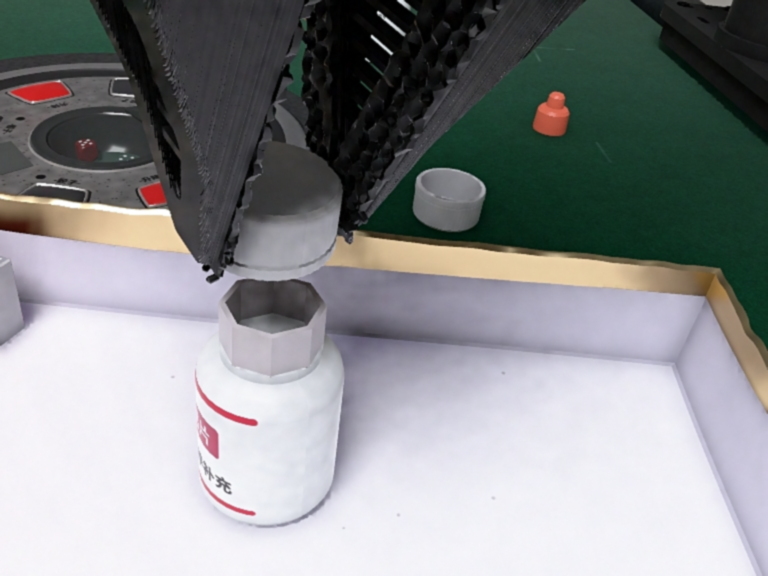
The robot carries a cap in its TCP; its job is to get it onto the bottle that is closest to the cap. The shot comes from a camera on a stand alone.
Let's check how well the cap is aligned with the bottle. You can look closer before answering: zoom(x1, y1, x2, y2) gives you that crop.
zoom(110, 90, 400, 380)
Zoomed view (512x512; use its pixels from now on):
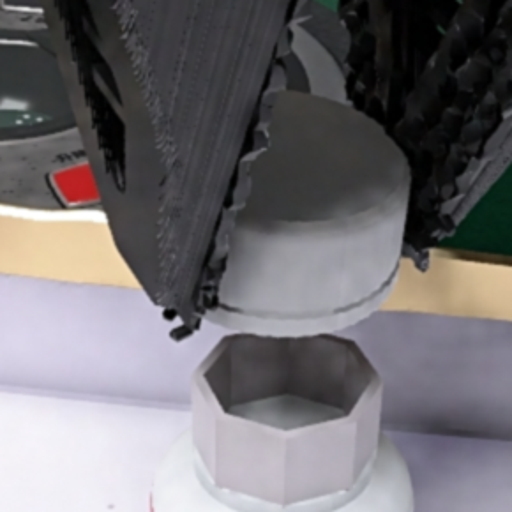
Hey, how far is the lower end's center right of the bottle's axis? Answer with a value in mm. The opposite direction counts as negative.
-2.1
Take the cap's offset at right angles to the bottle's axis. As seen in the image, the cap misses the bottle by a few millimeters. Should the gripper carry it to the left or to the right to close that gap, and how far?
To the right, 2.1 mm
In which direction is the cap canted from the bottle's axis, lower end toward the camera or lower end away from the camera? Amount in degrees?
Away, 4.6 degrees
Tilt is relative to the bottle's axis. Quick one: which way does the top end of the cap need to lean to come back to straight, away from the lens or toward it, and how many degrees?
Away from the lens, 4.6°
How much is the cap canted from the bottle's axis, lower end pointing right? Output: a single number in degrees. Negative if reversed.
-3.2
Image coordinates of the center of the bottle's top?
(287, 377)
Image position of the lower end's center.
(274, 258)
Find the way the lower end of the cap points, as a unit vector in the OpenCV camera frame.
[-0.18, 0.75, 0.63]
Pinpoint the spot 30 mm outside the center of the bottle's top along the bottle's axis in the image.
(295, 173)
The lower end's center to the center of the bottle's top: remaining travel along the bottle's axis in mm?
18.9 mm
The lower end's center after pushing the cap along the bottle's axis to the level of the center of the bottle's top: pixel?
(271, 383)
